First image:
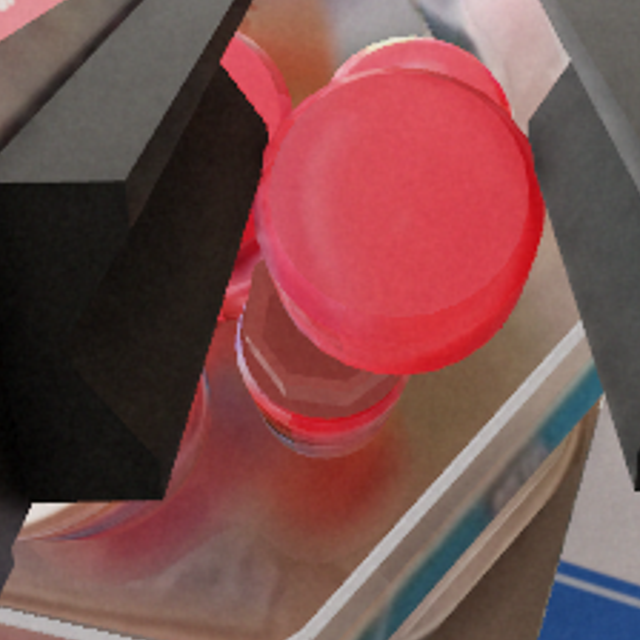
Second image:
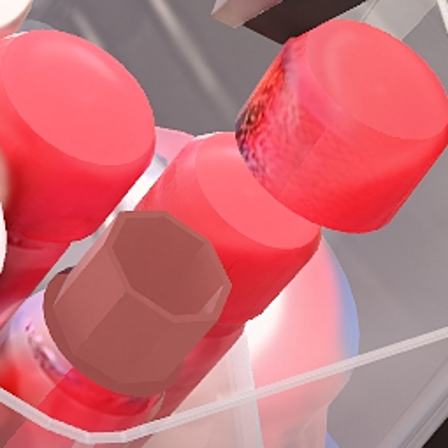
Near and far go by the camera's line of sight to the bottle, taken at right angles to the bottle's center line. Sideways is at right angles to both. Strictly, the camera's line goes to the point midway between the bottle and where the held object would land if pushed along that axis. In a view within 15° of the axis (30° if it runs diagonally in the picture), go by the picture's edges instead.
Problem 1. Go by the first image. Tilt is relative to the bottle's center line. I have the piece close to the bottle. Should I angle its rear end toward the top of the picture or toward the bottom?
Bottom

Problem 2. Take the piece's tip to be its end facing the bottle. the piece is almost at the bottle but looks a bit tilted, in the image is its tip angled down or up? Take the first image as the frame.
its tip is angled down.

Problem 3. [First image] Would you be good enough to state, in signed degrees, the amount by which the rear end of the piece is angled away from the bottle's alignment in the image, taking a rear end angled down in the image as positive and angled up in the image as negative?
-2°

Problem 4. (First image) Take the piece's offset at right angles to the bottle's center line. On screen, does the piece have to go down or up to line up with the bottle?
Down

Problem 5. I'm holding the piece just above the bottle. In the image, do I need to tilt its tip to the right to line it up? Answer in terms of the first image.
No

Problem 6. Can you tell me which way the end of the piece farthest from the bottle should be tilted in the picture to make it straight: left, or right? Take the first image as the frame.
Right

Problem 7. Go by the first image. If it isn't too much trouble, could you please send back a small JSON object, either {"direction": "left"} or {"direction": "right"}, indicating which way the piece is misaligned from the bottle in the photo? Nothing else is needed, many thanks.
{"direction": "right"}

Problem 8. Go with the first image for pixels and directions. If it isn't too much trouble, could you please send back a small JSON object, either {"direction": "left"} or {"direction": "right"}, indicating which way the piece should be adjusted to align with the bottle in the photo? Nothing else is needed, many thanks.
{"direction": "left"}

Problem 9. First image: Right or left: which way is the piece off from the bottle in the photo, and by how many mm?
Right, 7.9 mm
